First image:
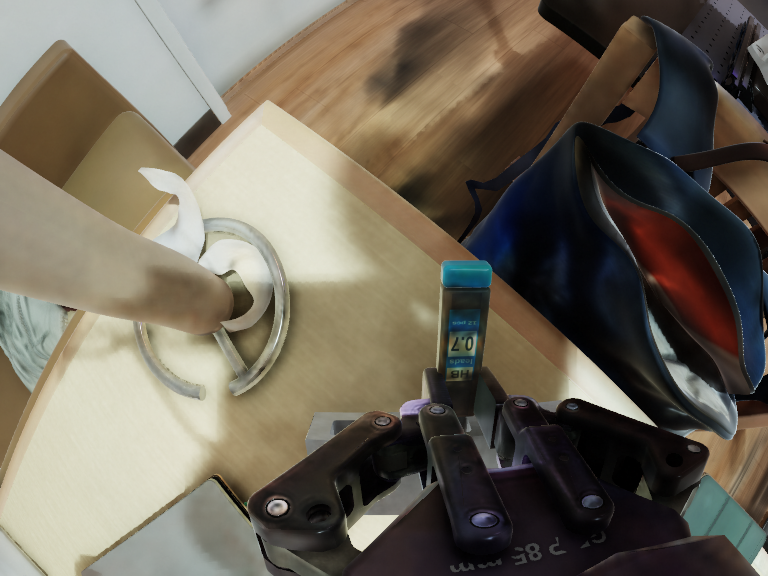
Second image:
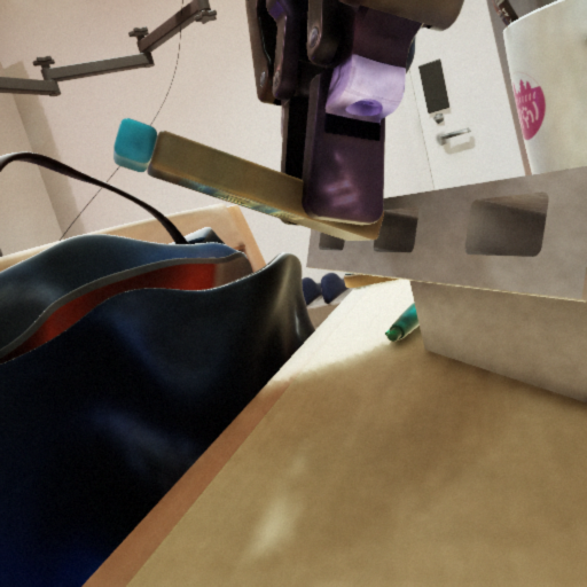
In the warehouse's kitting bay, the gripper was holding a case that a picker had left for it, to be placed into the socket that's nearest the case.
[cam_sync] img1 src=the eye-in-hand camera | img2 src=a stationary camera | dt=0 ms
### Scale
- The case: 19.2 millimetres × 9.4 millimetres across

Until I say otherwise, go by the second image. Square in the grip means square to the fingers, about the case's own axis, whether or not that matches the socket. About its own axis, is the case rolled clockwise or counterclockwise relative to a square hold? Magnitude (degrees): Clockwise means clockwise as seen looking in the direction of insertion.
1° clockwise

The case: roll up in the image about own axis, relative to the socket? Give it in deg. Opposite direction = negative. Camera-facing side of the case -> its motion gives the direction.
1

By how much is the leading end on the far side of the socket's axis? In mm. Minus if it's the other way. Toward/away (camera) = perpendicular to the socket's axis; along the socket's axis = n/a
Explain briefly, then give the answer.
The second image: leading end at (367, 226), socket at (394, 230)
The first image: leading end at (453, 412), socket at (446, 425)
Let g be the gap along the axis, d the offset away from the second image's camera, and s the offset downward in the second image
s ≈ 0.2 mm
In the second image it looks 8.2 mm out along the axis: 0.85 g + 0.52 d = 8.2
In the first image it looks 3.3 mm across the axis (right is positive): 1.0 d - 0.04 s = 3.3
Solving: g = 7.6 mm, d = 3.3 mm
=> 3.3

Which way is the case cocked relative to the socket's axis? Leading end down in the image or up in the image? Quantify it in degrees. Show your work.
Leading end at (367, 226)
50 mm back along its center line: (208, 172)
If it were straight, that would be at (204, 199)
The difference has a component of 28.1 px up in the image
At about 3.78 px/mm, that's 28.1 / 3.78 = 7.4 mm
Its back end leans asin(7.4 / 50) = 9° that way, so its leading end points down in the image
=> 9° down

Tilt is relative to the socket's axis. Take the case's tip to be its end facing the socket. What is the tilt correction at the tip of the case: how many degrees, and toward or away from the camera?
2° away from the camera

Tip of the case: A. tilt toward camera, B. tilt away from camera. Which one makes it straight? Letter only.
B
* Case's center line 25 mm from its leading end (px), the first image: (458, 369)
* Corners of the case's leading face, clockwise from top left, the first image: (432, 406), (471, 405), (475, 417), (434, 419)
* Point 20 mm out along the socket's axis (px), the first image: (447, 390)
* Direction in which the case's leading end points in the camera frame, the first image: [0.02, 0.93, 0.38]
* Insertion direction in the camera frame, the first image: [0.04, 0.97, 0.23]
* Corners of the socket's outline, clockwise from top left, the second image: (378, 210), (419, 206), (413, 252), (372, 251)
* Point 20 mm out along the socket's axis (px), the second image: (335, 220)
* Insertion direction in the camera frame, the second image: [0.93, 0.10, 0.36]
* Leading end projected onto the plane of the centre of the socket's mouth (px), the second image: (388, 230)
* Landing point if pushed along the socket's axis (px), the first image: (453, 425)

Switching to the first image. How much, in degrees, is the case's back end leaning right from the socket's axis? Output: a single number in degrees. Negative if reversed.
3

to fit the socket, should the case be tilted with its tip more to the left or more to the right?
right
